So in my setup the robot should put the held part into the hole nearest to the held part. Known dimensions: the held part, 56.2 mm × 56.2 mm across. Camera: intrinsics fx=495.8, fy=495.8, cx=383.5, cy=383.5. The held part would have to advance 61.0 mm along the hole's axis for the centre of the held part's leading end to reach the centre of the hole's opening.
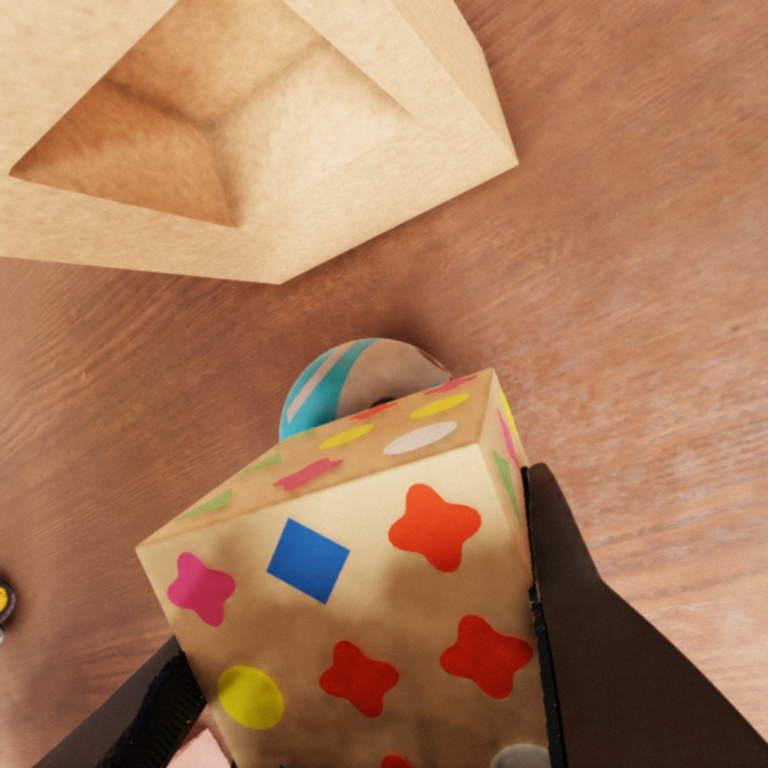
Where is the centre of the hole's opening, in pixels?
[235, 144]

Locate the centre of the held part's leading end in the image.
[346, 436]

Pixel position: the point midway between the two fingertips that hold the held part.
[400, 525]

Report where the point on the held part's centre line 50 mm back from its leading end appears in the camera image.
[439, 666]

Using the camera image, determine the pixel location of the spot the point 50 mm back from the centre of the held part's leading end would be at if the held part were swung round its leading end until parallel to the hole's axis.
[425, 694]

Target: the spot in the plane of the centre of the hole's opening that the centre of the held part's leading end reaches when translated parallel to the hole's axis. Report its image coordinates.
[253, 132]

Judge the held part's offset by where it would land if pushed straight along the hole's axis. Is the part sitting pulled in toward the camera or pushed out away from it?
Pulled in toward the camera, 2.7 mm.

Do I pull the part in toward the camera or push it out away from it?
Push it out away from the camera, 2.7 mm.

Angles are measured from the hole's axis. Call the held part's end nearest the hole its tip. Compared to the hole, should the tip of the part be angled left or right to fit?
Right.

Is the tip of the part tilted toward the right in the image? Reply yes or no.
no

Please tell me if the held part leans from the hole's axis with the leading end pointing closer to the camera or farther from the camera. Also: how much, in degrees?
Closer, 7.1°

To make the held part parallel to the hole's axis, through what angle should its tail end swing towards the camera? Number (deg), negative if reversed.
+7.1

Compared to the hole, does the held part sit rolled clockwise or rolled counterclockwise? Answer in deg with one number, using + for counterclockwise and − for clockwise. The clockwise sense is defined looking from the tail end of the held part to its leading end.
-11.2

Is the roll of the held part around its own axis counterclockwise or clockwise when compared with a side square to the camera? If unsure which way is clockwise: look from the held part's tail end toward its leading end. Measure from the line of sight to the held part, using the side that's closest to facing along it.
Counterclockwise

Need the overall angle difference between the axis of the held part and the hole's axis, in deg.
8.7°
